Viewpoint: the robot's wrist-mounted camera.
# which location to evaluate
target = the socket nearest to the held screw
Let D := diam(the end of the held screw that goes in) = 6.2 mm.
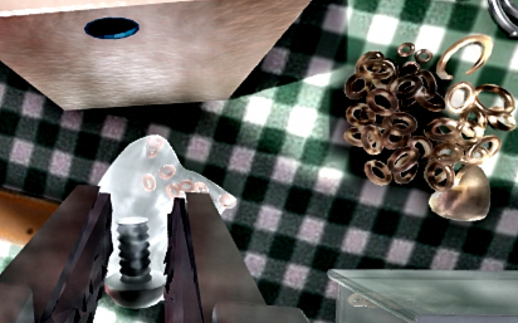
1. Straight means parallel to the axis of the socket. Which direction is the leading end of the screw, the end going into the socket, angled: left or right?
left

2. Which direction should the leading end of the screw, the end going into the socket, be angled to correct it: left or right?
right

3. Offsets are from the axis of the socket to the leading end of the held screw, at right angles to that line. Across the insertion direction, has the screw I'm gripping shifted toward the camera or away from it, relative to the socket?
It has shifted away from the camera.

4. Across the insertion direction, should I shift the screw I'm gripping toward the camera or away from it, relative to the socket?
I should shift it toward the camera.

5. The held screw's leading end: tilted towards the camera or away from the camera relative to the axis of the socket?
towards
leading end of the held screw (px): [132, 220]
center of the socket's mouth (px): [111, 29]
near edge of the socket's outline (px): [110, 18]
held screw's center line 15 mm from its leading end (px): [137, 296]
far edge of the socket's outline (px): [112, 38]
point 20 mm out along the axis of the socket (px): [117, 150]
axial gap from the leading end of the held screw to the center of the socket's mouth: 33 mm
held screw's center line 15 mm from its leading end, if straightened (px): [135, 300]
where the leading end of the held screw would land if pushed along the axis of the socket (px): [124, 36]
